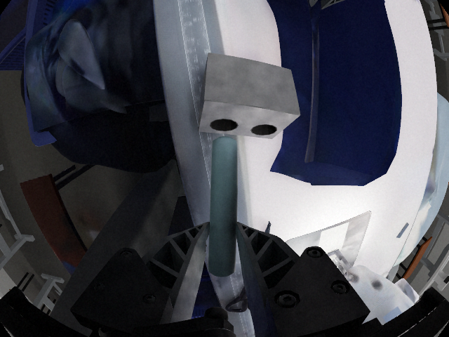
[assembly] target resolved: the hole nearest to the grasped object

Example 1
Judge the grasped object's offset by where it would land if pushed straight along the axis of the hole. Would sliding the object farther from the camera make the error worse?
No
